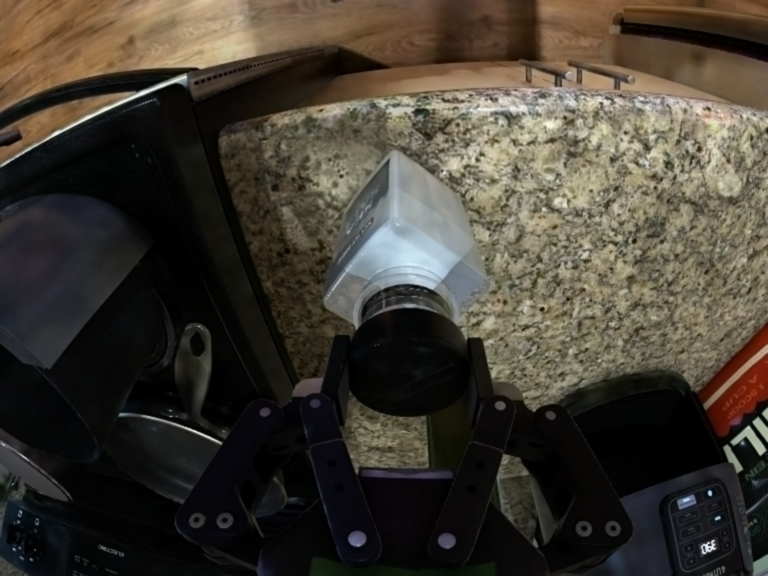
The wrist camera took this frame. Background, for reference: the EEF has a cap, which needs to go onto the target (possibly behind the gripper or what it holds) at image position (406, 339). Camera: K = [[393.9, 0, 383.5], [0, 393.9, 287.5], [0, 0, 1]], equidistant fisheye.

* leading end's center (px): [408, 351]
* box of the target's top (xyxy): [357, 301, 456, 372]
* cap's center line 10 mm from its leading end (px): [408, 367]
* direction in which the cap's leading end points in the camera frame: [0.04, -0.60, 0.80]
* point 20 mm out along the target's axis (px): [407, 370]
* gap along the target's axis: 11 mm
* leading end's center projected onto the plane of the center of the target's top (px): [408, 335]
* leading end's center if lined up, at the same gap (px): [407, 356]

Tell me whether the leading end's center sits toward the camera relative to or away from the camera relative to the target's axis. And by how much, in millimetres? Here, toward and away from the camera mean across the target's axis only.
3 mm toward

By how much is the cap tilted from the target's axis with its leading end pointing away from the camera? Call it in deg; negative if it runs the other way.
-1
